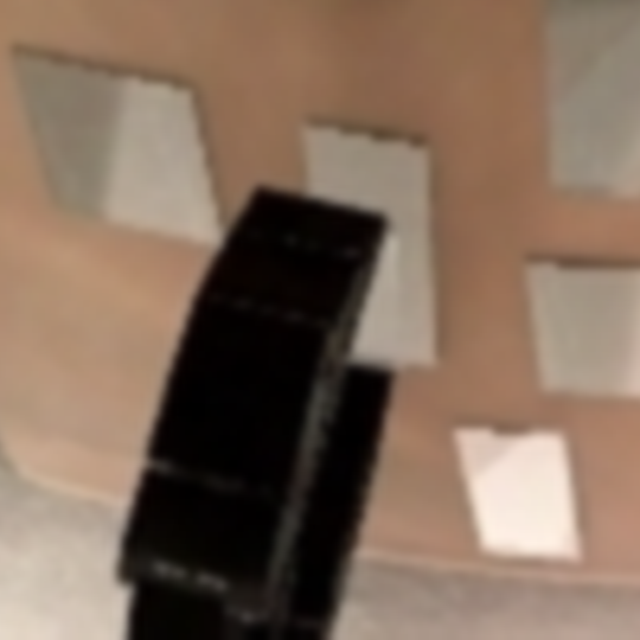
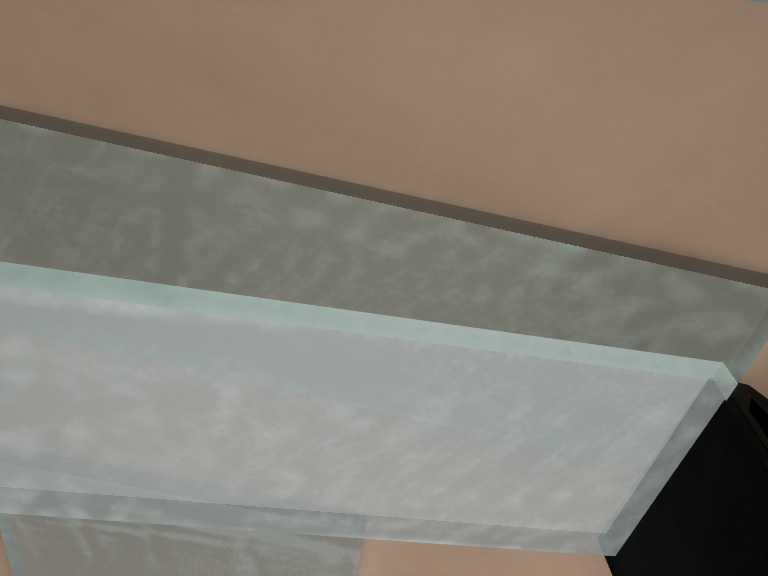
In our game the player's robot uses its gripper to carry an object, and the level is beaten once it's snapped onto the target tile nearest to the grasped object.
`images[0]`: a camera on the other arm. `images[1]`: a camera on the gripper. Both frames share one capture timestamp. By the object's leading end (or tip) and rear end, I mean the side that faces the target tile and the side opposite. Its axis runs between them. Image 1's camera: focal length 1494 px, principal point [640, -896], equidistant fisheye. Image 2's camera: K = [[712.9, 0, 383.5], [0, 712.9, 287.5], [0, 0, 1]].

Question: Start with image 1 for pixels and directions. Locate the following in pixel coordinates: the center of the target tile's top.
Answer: [373, 256]
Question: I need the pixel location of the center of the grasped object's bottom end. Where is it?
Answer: [341, 287]
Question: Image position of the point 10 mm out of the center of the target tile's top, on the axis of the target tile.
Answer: [362, 286]
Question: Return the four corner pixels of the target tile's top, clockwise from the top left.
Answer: [301, 122], [429, 145], [437, 369], [325, 348]
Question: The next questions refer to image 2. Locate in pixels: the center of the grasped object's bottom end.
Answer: [300, 416]
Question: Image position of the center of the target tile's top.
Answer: [341, 309]
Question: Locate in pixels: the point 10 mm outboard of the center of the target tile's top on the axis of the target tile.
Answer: [323, 371]
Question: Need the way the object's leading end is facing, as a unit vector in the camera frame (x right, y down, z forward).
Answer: [-0.10, -0.58, 0.81]
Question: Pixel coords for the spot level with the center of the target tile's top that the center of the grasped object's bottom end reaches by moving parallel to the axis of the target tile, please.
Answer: [325, 336]
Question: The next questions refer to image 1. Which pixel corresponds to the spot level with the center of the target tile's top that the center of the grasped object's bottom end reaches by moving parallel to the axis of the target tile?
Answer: [355, 250]
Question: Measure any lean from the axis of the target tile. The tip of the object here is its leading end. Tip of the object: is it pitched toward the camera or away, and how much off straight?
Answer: Toward, 12°
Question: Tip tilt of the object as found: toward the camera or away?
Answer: As found, the tip is tilted 12° toward the camera.
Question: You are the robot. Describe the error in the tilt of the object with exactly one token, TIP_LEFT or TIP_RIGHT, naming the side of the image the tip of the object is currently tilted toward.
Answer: TIP_LEFT
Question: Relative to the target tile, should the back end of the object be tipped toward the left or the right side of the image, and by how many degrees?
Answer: Toward the left side, 5 degrees
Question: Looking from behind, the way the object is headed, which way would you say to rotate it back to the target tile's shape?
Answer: Counterclockwise.
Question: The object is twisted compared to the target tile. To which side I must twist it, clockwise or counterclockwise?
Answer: Counterclockwise
